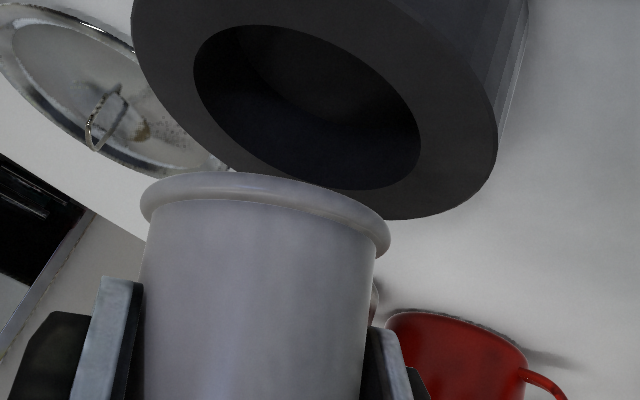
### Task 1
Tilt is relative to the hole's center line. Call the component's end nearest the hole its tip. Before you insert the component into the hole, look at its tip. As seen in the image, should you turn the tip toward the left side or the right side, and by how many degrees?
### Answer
The right side, 15 degrees
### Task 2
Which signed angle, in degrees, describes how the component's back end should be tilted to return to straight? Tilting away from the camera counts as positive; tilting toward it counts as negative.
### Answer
-4°
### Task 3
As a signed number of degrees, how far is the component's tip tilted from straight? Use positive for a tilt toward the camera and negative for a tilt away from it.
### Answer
+4°
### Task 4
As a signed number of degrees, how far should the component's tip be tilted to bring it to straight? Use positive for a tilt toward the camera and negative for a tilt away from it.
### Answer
-4°
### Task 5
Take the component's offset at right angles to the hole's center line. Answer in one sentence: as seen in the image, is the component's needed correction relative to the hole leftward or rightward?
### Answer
Its needed correction is leftward.
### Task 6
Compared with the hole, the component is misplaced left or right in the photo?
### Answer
Right
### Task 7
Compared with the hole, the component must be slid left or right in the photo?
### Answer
Left
